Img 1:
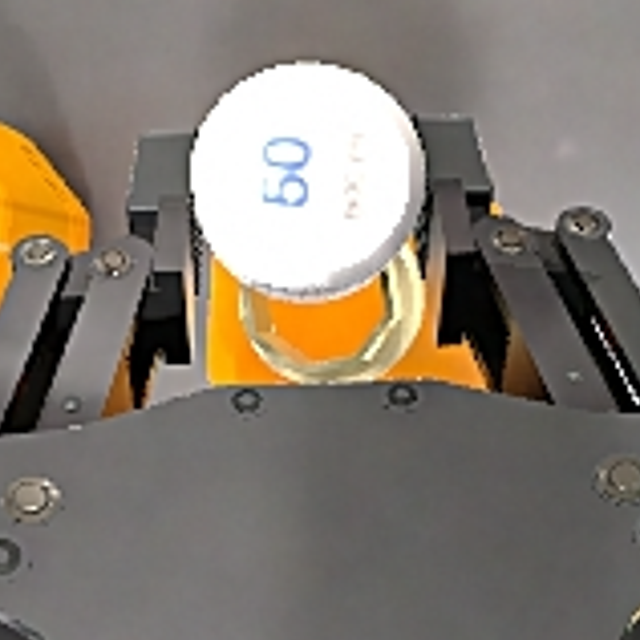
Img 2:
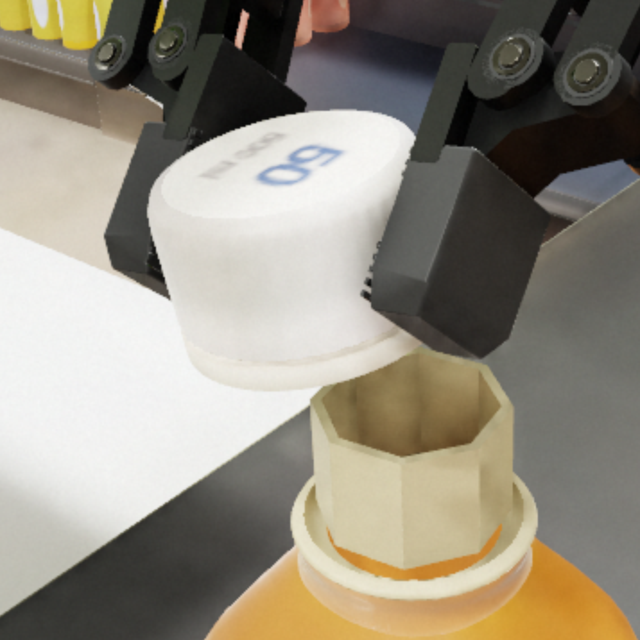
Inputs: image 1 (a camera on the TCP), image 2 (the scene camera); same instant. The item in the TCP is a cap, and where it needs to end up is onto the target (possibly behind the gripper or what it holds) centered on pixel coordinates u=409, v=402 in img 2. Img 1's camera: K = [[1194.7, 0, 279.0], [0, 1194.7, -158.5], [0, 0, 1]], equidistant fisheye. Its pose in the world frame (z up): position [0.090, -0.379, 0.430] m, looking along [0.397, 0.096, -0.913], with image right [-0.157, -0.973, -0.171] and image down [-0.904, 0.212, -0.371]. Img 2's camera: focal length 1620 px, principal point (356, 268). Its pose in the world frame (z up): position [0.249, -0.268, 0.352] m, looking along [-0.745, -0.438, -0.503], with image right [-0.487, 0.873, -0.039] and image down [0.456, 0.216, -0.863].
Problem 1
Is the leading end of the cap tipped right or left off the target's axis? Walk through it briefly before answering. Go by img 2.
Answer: Leading end at (319, 318)
20 mm back along its center line: (281, 167)
If it were straight, that would be at (310, 167)
The difference has a component of 29.6 px left
At about 8.88 px/mm, that's 29.6 / 8.88 = 3.3 mm
Its back end leans asin(3.3 / 20) = 9° that way, so its leading end points right
Answer: Right
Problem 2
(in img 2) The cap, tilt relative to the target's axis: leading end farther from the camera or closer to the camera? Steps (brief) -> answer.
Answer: If it were straight, the cap would be seen about 58° from end-on
It's seen about 62° from end-on
Its back end leans 62 - 58 = 4° farther from the camera, so its leading end points closer to the camera
Answer: Closer
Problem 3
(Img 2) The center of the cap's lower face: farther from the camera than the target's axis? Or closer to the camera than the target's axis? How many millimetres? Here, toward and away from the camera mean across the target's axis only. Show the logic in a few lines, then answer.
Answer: Leading end at (319, 318), target at (409, 402)
Gap along the axis ≈ 20.4 mm
Pushed straight on, it lands at (328, 456)
Its miss has a component of 50.3 px closer to the camera
Scale that way ≈ 4.6 px/mm
Offset = 50.3 / 4.6 = 10.9 mm
Answer: 10.9 mm closer
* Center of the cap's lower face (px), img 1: (306, 196)
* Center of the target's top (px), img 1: (316, 297)
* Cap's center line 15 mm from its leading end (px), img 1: (307, 180)
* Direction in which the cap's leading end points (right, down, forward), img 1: [0.01, 0.44, 0.90]
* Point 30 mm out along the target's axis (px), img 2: (404, 199)
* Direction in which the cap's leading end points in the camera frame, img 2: [0.21, 0.87, 0.45]
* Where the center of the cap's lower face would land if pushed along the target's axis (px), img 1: (324, 207)
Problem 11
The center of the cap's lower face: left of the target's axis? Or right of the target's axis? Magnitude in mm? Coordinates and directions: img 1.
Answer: 1.4 mm right
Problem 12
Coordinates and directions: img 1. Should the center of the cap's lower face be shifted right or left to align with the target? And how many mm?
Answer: 1.4 mm left
